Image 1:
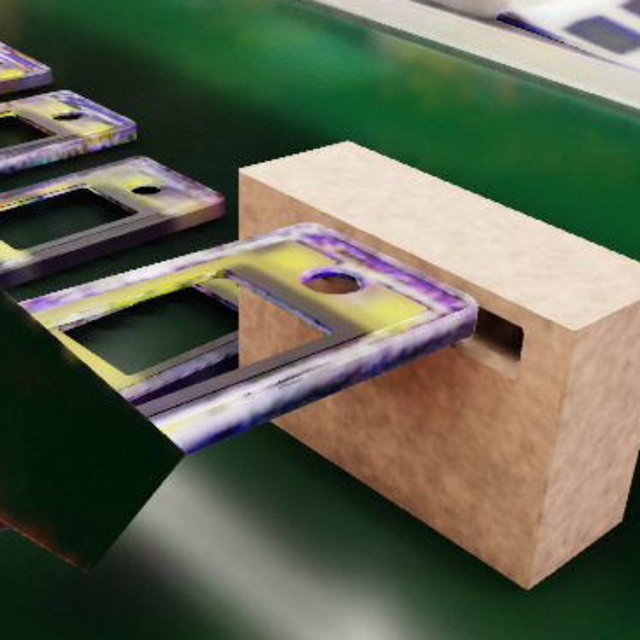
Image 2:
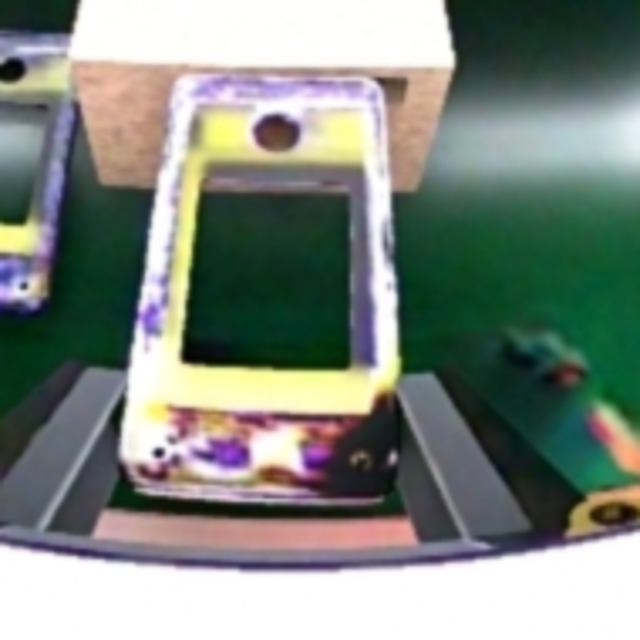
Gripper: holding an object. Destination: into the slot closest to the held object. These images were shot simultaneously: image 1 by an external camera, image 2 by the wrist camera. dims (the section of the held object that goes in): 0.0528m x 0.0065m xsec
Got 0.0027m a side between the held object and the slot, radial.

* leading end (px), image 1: (394, 271)
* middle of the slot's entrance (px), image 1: (414, 301)
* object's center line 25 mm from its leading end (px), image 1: (302, 302)
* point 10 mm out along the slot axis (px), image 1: (380, 314)
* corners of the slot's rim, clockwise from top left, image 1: (322, 229), (525, 328), (516, 381), (320, 277)
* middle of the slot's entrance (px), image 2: (296, 90)
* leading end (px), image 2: (278, 83)
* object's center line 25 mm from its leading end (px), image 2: (274, 164)
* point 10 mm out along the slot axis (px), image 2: (296, 121)
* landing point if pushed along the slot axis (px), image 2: (278, 78)
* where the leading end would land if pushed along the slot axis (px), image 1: (399, 269)
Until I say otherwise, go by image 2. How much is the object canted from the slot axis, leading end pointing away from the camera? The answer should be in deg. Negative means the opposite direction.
+1
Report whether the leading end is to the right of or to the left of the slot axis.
left
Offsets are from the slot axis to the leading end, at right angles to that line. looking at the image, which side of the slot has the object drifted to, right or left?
left
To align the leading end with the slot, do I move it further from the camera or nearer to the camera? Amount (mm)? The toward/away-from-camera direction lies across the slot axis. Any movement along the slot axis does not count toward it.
5.5 mm further
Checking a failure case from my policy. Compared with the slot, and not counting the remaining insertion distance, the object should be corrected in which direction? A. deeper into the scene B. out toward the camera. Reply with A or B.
A
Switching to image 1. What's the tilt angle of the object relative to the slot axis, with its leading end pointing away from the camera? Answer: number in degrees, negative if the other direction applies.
-1
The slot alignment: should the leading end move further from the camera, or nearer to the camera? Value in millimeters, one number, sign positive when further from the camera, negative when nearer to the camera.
-0.8
